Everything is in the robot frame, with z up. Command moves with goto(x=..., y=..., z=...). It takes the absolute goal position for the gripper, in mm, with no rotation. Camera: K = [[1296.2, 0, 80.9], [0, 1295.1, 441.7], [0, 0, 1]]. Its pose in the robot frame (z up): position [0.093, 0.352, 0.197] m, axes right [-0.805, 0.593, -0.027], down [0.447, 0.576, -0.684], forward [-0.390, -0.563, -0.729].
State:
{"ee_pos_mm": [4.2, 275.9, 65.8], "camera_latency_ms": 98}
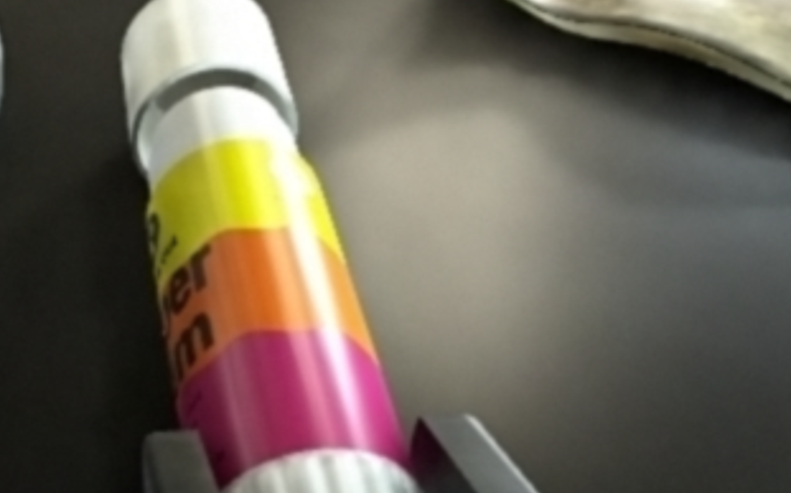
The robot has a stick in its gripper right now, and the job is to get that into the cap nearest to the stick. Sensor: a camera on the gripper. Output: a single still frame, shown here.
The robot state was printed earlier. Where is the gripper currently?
[4.2, 275.9, 65.8]
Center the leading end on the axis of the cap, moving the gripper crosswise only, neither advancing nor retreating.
goto(x=4.0, y=276.1, z=63.7)
